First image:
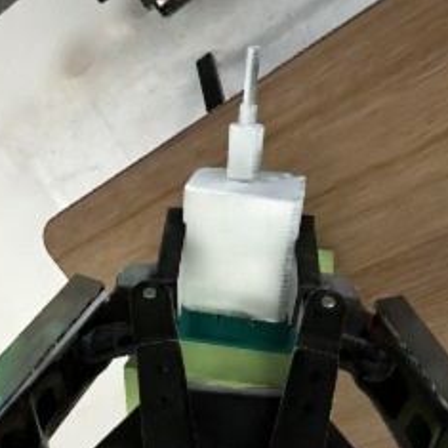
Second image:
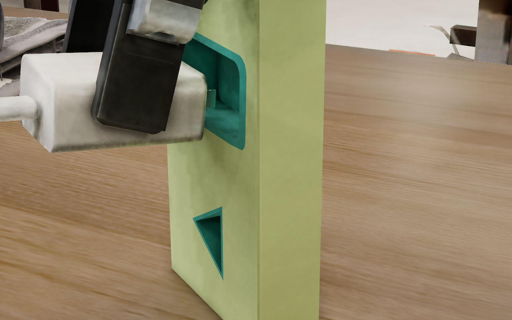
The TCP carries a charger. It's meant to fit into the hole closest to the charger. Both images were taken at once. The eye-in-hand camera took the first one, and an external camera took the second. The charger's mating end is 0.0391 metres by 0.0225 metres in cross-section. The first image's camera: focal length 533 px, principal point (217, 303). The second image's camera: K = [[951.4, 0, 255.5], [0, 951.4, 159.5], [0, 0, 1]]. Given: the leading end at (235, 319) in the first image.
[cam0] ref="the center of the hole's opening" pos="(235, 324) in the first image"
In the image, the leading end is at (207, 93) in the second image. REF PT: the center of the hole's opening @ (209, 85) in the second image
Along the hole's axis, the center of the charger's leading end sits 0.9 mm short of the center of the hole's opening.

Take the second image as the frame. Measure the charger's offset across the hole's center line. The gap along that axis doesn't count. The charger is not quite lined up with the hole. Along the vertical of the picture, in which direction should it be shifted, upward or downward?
Upward
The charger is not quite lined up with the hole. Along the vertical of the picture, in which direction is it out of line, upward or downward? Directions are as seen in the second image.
Downward
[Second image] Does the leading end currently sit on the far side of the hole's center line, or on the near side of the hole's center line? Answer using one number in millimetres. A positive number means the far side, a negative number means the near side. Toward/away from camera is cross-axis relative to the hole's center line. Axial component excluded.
0.4
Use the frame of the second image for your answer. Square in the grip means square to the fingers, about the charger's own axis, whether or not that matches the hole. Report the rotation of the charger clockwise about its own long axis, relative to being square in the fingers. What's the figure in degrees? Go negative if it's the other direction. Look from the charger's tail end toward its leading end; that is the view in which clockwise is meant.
7.1
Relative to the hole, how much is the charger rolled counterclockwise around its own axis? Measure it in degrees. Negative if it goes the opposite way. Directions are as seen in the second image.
1.2
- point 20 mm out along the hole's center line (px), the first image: (237, 278)
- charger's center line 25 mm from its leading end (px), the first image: (239, 264)
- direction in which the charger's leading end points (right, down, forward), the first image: [-0.04, 0.83, 0.56]
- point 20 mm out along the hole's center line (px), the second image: (152, 94)
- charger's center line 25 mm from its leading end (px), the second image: (134, 97)
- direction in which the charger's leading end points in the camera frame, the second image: [0.89, -0.08, 0.44]
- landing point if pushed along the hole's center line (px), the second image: (209, 93)
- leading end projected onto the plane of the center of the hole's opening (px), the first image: (235, 321)
